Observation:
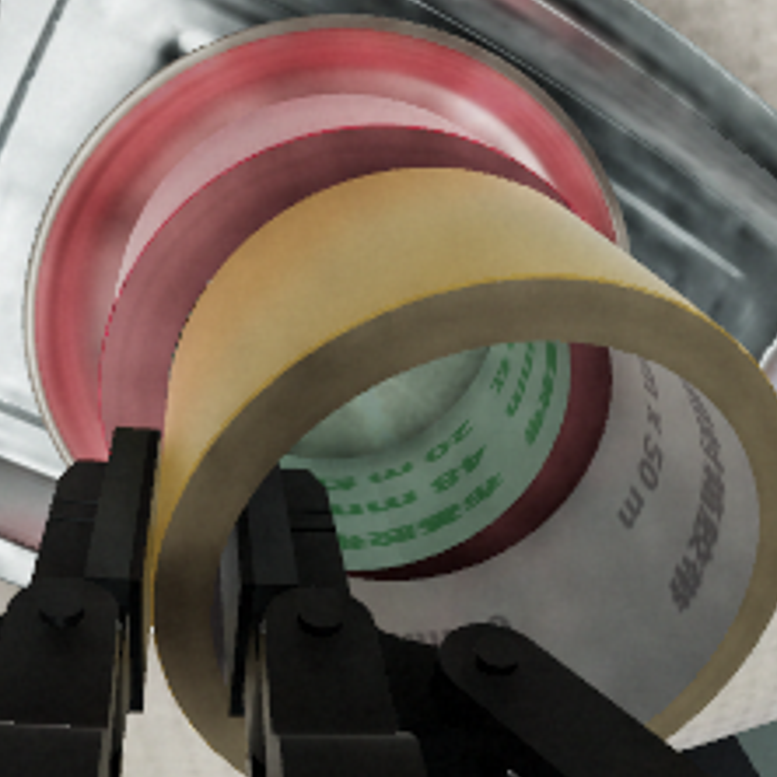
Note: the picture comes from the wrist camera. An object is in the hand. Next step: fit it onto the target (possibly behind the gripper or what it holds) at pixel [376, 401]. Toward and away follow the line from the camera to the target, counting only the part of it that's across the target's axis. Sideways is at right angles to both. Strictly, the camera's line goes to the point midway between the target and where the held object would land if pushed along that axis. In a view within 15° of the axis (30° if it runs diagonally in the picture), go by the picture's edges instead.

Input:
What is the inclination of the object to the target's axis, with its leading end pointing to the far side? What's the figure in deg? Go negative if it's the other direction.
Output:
0
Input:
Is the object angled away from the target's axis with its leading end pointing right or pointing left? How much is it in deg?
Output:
right, 1°
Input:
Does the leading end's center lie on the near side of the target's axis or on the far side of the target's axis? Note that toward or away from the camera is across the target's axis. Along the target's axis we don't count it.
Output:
far side
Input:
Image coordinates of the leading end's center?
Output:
(419, 414)
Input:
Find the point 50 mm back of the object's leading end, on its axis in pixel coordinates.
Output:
(490, 581)
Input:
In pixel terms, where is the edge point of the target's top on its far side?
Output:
(466, 593)
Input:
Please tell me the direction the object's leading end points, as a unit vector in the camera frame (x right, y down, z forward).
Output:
[-0.04, -0.47, 0.88]
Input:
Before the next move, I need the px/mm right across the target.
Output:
5.4
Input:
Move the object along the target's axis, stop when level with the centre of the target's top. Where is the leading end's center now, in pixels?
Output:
(415, 407)
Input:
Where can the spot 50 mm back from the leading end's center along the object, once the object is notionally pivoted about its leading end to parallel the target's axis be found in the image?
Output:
(498, 576)
